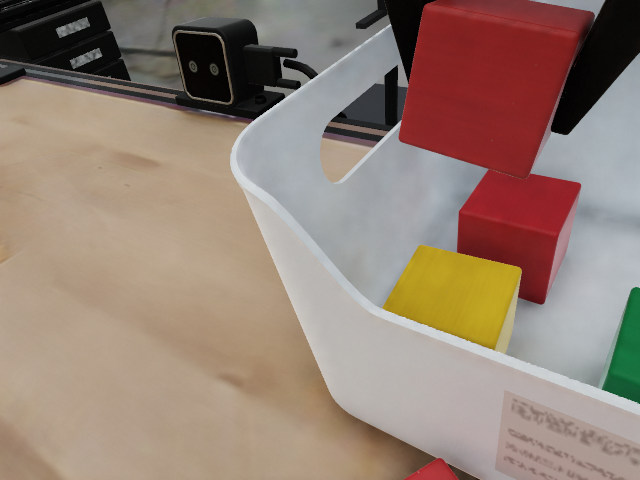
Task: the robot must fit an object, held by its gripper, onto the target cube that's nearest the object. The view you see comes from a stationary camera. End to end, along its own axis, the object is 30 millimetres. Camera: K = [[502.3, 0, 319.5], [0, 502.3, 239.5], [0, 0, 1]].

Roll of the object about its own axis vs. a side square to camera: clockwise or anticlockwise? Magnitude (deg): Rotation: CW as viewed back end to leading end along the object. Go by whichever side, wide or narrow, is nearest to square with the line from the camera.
10 degrees clockwise
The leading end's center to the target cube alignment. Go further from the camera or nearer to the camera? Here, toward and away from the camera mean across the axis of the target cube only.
Nearer
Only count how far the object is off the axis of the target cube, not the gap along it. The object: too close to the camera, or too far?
Too far
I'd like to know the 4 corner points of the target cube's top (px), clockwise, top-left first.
(418, 241), (523, 265), (495, 347), (377, 311)
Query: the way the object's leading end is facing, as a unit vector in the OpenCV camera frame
[-0.09, 0.81, 0.58]
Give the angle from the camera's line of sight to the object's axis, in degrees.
69
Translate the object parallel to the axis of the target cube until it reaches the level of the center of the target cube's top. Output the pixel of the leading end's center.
(468, 252)
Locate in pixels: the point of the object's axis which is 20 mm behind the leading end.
(500, 56)
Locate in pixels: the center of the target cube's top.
(452, 288)
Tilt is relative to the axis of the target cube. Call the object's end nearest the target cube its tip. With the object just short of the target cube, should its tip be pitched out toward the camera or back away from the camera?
Back away from the camera
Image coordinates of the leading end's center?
(476, 140)
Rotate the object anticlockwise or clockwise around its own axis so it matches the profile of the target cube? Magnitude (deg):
1 degree anticlockwise
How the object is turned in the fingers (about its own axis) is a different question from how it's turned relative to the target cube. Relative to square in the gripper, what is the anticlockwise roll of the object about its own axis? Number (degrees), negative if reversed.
-1
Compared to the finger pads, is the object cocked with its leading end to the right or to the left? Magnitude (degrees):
0 degrees
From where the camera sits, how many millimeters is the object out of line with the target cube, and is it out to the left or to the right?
3.8 mm, to the right
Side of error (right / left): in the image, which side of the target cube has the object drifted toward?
Right
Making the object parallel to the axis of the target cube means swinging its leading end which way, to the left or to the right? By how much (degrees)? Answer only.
11 degrees right
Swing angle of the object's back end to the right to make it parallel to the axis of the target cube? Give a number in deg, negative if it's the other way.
-11
